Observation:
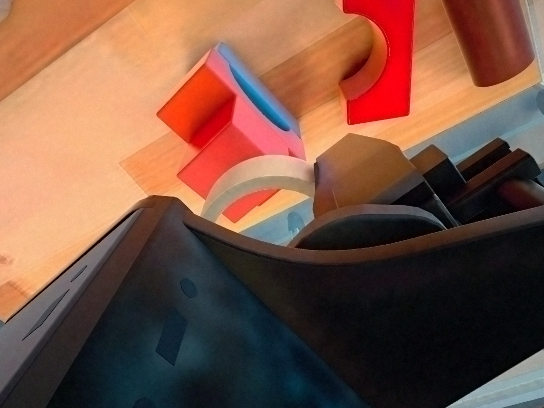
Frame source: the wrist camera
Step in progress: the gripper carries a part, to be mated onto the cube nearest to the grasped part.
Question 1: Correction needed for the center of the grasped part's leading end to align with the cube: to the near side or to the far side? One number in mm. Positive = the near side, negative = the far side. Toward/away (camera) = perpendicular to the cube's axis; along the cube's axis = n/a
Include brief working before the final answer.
Leading end at [274, 222], cube at [233, 177]
Gap along the axis ≈ 32.3 mm
Pushed straight on, it lands at [272, 169]
Its miss has a component of 10.8 px to the near side
Scale that way ≈ 2.5 px/mm
Offset = 10.8 / 2.5 = 4.3 mm
Answer: -4.3
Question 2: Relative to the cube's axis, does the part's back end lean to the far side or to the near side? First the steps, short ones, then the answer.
If it were straight, the part would be seen about 35° from end-on
It's seen about 28° from end-on
Its back end leans 35 - 28 = 7° to the near side, so its leading end points to the far side
Answer: Near side
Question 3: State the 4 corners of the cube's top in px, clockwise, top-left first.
[174, 176], [231, 121], [291, 179], [234, 225]
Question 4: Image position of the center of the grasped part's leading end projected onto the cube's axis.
[225, 232]
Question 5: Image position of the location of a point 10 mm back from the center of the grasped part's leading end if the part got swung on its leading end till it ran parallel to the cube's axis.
[274, 244]
